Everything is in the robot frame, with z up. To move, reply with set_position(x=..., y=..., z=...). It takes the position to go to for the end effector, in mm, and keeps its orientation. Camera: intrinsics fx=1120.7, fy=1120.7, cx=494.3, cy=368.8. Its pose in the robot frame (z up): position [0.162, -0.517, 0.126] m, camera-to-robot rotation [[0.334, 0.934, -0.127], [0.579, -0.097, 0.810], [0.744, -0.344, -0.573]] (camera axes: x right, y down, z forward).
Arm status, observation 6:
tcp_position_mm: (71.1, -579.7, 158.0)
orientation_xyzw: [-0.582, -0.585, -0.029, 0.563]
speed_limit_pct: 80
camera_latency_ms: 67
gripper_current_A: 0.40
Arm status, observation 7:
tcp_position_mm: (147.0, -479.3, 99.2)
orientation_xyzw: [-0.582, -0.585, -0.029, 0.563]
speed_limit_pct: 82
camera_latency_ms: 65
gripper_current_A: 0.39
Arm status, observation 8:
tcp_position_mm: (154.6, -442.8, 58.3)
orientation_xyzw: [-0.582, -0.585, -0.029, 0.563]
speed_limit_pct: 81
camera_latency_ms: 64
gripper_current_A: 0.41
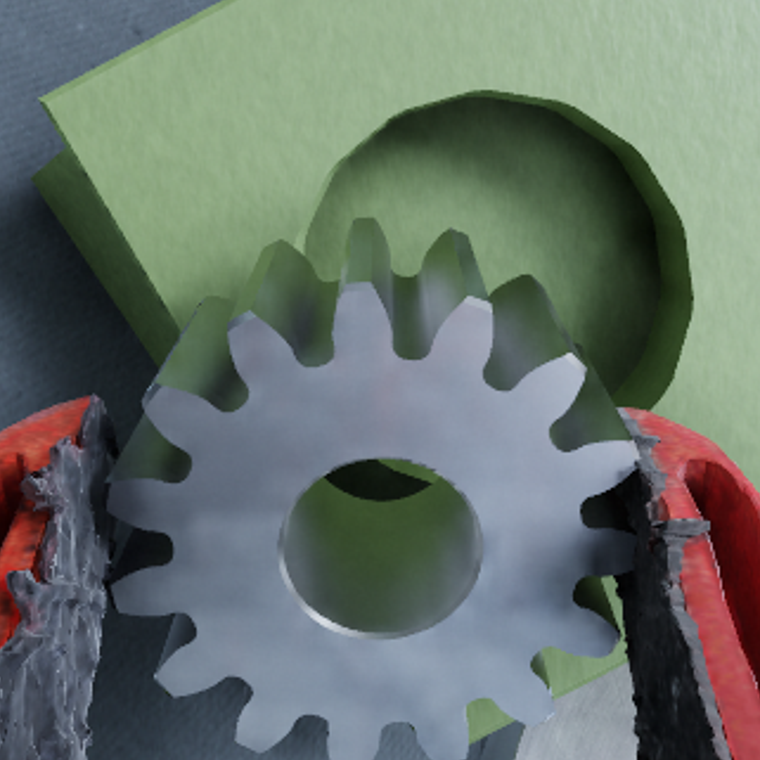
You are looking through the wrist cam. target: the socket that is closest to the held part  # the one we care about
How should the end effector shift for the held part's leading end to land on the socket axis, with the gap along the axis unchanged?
set_position(x=148.2, y=-435.8, z=71.8)

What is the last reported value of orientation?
[-0.582, -0.585, -0.029, 0.563]

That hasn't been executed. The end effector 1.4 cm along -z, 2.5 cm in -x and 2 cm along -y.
set_position(x=129.6, y=-462.8, z=44.3)

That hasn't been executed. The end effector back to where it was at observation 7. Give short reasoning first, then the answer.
Now at (154.6, -442.8, 58.3)
Move by (-7.6, -36.5, 40.9)
x: 154.6 - 7.6 = 147.0
y: -442.8 - 36.5 = -479.3
z: 58.3 + 40.9 = 99.2
So: set_position(x=147.0, y=-479.3, z=99.2)
